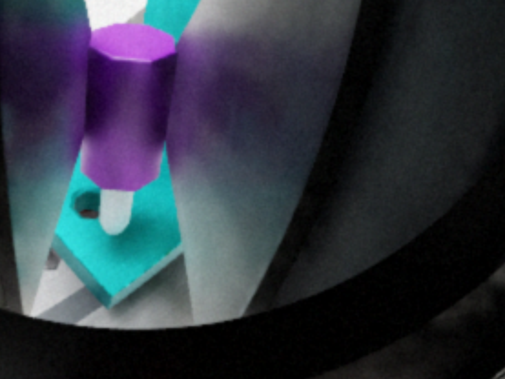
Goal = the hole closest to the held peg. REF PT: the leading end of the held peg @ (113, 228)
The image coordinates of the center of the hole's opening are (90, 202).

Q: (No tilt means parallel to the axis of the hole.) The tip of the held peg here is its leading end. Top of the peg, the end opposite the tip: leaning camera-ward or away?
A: Away
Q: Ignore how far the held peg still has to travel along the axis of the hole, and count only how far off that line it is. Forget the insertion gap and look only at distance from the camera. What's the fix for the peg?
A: Move it away from the camera.
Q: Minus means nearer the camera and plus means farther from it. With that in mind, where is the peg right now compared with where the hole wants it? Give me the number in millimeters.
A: -8.7 mm
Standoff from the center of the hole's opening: 2.6 mm
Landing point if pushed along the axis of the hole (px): (112, 232)
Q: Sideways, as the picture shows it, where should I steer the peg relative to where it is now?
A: Further left
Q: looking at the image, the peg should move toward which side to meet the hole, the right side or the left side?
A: the left side
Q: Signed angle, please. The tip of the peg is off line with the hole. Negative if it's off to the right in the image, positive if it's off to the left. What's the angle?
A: -3°
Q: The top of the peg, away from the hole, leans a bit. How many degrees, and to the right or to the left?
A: 3° to the left
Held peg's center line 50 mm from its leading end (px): (129, 69)
